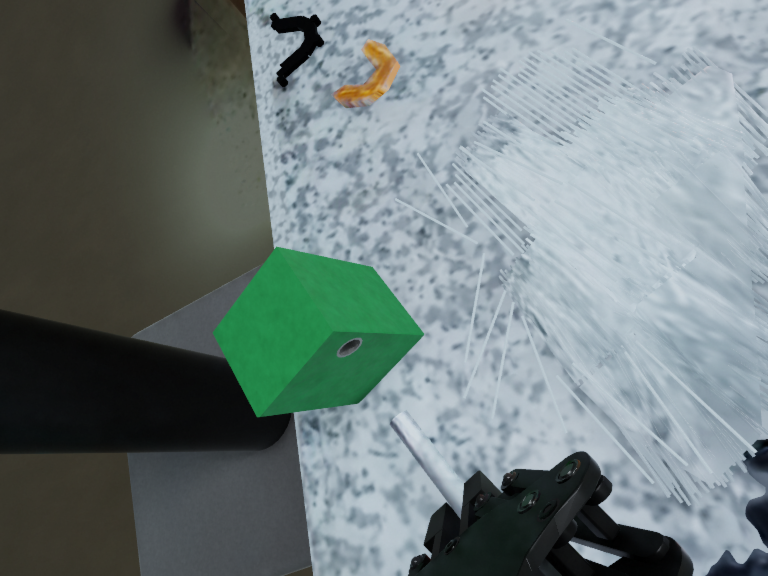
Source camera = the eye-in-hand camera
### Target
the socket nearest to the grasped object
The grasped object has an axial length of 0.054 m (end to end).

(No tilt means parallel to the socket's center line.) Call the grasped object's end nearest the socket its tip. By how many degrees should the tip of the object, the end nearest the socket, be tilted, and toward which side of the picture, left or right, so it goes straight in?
3° to the right
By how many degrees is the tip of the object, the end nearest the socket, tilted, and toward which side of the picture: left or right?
3° to the left
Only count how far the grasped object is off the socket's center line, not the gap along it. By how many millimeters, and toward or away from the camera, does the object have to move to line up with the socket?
4.5 mm toward the camera.
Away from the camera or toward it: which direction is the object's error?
Away from the camera.
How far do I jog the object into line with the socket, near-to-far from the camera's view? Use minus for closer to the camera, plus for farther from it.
-4.5 mm
